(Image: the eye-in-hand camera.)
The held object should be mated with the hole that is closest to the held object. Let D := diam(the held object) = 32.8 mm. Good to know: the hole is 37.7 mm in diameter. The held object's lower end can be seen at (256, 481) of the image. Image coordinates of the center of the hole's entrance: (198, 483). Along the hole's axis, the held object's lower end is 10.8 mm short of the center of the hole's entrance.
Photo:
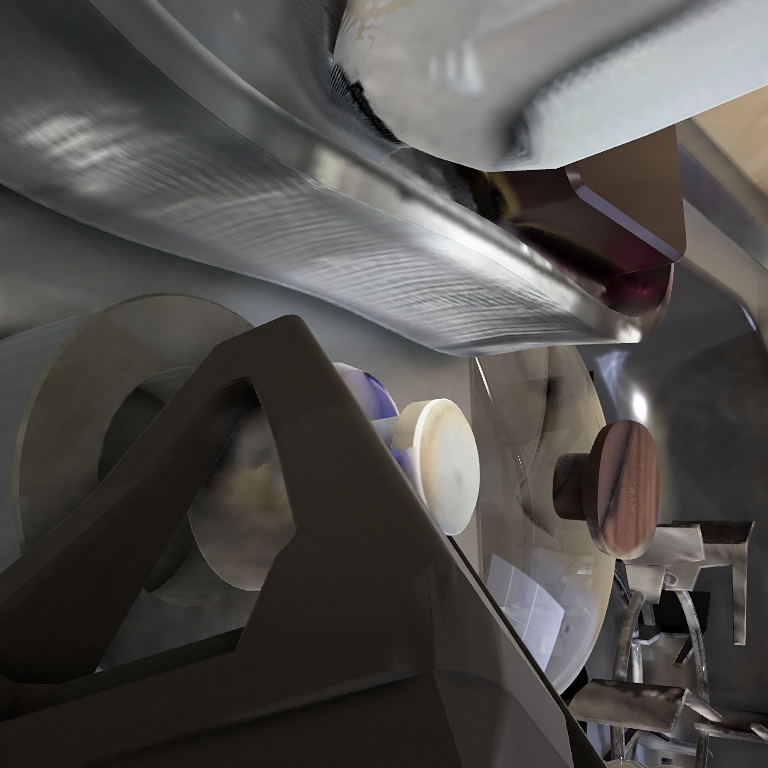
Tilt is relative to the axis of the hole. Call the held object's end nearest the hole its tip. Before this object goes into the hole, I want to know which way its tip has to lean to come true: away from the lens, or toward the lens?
Away from the lens
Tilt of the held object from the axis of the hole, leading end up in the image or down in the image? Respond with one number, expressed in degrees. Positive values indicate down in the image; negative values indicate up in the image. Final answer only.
-1
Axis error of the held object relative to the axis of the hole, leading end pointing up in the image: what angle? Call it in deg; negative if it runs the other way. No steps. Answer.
1
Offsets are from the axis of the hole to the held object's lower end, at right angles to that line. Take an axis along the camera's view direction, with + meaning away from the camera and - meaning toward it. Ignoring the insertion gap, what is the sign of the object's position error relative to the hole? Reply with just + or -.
+
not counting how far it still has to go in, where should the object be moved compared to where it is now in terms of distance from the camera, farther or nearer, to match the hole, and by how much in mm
nearer, 2.1 mm
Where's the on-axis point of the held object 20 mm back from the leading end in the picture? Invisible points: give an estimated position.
(368, 474)
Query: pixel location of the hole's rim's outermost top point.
(190, 366)
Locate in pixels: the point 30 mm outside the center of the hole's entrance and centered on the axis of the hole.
(341, 470)
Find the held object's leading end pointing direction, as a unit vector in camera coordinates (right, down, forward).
[-0.87, 0.11, 0.48]
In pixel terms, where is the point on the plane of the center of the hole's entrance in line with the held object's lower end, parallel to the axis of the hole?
(209, 486)
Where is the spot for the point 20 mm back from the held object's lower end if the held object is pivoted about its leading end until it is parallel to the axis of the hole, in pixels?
(356, 472)
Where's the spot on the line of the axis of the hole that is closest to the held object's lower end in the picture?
(246, 479)
